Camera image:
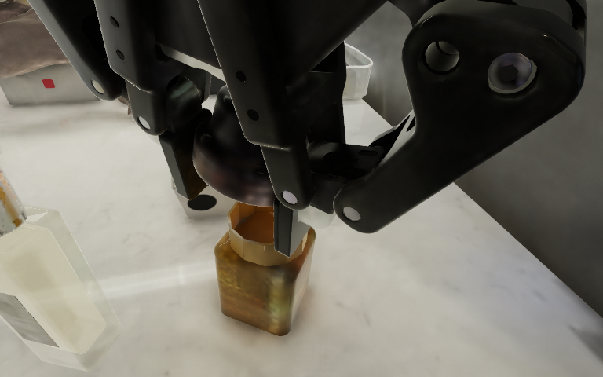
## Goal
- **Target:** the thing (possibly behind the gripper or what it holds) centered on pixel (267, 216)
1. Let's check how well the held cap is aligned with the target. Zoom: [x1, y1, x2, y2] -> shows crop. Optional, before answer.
[140, 80, 390, 330]
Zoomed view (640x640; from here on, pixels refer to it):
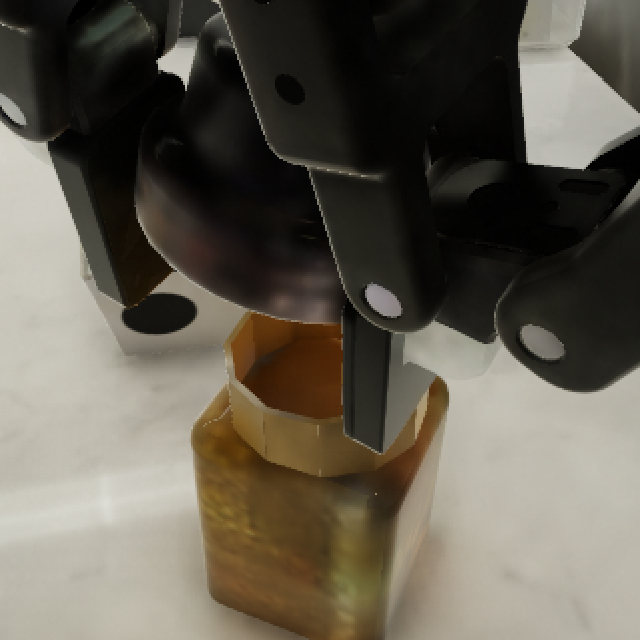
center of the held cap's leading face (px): (285, 235)
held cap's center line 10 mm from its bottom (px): (298, 181)
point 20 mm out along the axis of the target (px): (326, 261)
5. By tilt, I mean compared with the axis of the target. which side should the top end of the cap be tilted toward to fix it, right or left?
left
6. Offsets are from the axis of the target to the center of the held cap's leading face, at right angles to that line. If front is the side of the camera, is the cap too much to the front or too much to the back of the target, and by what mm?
Too much to the front, 8.6 mm.
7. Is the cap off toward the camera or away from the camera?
toward the camera
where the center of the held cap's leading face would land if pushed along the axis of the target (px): (292, 381)
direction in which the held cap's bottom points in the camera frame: [-0.29, 0.77, 0.57]
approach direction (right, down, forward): [-0.05, 0.80, 0.60]
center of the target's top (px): (327, 348)
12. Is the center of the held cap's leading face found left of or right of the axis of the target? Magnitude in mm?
left, 6.5 mm
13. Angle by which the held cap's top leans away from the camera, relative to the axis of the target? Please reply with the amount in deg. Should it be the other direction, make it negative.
-2
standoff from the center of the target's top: 31.5 mm
